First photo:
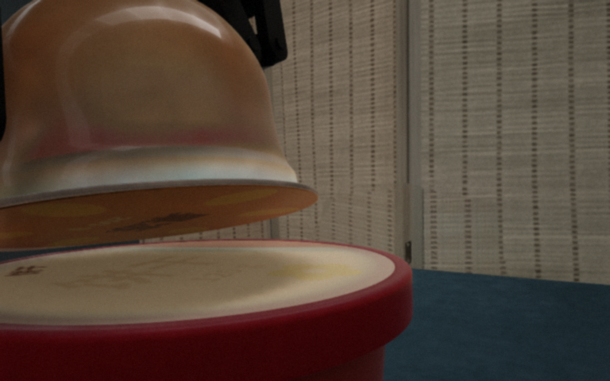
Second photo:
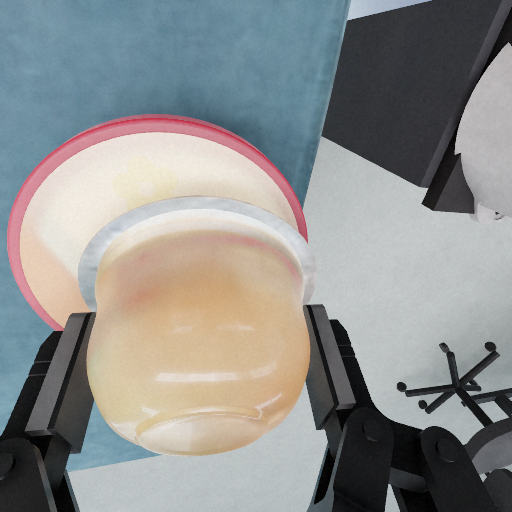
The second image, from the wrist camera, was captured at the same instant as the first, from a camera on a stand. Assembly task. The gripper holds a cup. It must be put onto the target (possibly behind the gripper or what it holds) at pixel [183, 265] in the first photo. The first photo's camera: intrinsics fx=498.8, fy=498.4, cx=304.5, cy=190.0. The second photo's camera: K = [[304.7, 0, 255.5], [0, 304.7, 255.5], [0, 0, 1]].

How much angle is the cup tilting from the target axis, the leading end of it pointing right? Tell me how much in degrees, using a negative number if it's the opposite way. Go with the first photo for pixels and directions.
4
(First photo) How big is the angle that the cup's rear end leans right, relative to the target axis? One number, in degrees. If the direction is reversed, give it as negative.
-4
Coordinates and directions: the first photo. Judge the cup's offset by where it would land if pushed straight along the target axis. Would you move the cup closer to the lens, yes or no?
No
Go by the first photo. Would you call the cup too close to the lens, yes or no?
Yes
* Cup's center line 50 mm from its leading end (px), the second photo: (206, 428)
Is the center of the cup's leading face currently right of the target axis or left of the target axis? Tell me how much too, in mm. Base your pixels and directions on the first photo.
Left, 13.2 mm
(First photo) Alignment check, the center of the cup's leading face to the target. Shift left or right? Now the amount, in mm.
Right, 13.2 mm
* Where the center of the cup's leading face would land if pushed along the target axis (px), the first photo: (130, 271)
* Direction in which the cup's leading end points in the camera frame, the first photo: [0.14, 0.98, -0.15]
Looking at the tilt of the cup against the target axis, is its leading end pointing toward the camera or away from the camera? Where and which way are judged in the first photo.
Toward
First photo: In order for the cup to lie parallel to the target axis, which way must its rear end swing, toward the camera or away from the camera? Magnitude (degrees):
Toward, 11 degrees
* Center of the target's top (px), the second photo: (175, 271)
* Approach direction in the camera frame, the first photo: [0.02, 1.00, 0.02]
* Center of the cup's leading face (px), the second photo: (206, 297)
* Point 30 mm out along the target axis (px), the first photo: (180, 152)
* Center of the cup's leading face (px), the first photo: (129, 226)
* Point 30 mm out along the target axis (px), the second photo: (174, 320)
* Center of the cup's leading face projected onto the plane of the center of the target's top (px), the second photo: (204, 280)
